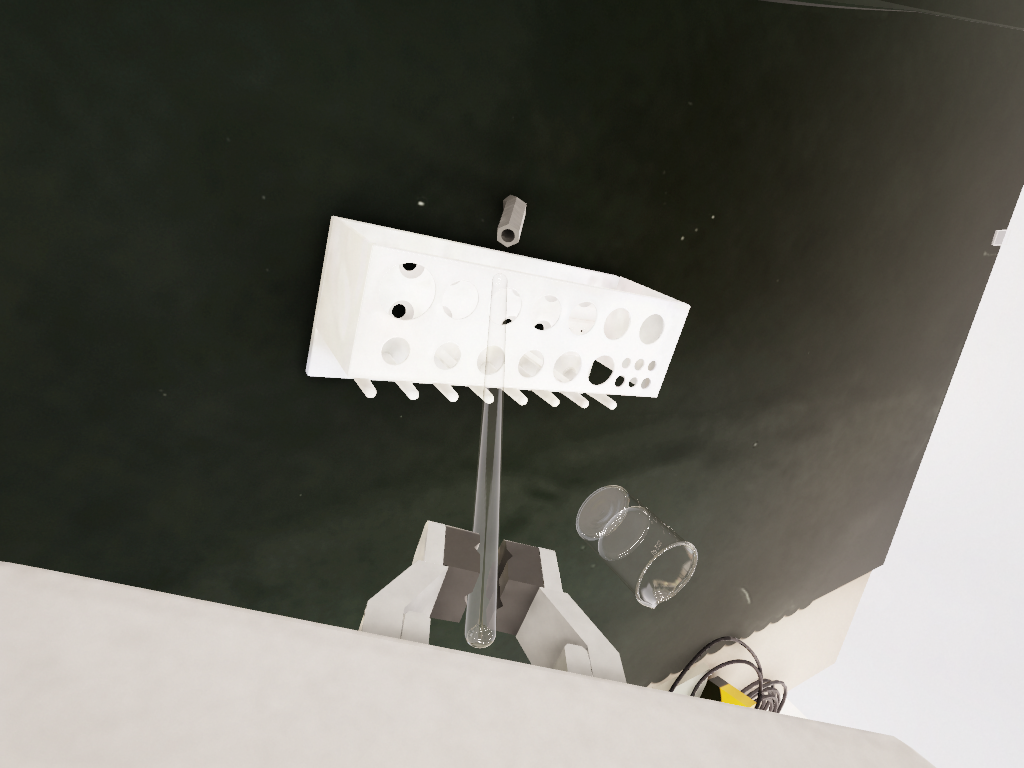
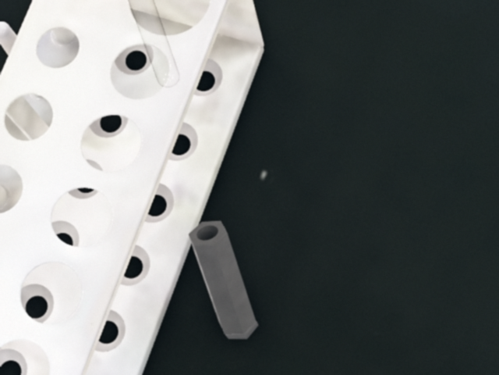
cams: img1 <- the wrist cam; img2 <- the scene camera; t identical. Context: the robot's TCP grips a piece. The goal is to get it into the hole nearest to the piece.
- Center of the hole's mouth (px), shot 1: [507, 235]
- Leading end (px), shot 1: [500, 278]
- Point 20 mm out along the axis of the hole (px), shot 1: [504, 249]
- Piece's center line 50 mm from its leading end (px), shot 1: [497, 327]
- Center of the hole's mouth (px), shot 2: [207, 232]
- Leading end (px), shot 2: [170, 83]
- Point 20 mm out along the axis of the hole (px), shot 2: [193, 192]
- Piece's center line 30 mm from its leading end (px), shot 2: [145, 12]
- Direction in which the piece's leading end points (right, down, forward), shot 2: [0.23, 0.70, 0.67]
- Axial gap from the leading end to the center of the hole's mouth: 71 mm
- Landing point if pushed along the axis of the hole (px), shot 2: [221, 238]
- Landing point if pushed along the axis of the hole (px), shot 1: [514, 226]
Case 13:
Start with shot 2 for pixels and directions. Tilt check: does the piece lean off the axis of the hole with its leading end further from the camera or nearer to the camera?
Further
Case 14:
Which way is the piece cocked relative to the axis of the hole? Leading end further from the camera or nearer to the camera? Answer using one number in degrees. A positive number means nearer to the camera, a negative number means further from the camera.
-6
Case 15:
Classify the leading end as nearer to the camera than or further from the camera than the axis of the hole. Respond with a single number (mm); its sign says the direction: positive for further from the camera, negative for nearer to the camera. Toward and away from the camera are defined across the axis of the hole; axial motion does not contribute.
-6
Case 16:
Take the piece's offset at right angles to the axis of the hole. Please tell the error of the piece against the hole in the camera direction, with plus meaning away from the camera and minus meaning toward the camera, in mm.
-6 mm
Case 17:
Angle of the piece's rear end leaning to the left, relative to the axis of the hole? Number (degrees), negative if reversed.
1
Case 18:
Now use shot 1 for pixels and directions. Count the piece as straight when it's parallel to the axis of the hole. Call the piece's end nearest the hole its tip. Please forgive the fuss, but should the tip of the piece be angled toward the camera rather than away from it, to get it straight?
Yes
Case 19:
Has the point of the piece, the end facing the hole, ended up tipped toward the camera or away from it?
Away from it
